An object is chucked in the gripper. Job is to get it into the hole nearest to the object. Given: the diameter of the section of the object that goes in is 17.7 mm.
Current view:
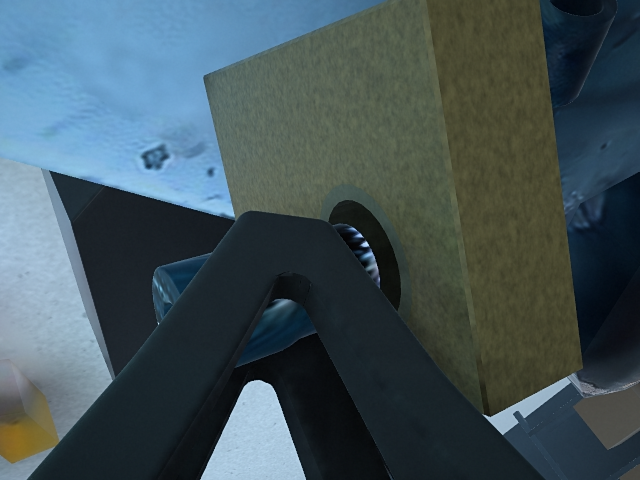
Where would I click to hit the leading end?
(352, 268)
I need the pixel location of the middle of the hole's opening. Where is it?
(361, 263)
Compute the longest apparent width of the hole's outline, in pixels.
130 px
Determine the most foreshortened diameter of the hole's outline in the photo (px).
63 px
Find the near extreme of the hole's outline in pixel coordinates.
(394, 251)
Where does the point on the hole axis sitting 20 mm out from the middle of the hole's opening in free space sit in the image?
(258, 298)
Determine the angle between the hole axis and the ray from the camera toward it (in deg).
61°
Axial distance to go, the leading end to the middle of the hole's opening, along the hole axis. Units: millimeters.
2.0 mm
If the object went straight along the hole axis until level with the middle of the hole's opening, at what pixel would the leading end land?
(361, 265)
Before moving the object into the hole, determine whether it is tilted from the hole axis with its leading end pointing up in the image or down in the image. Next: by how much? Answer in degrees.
Down, 1°
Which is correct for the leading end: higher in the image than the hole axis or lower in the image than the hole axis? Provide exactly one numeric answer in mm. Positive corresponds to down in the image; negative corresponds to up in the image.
0.4
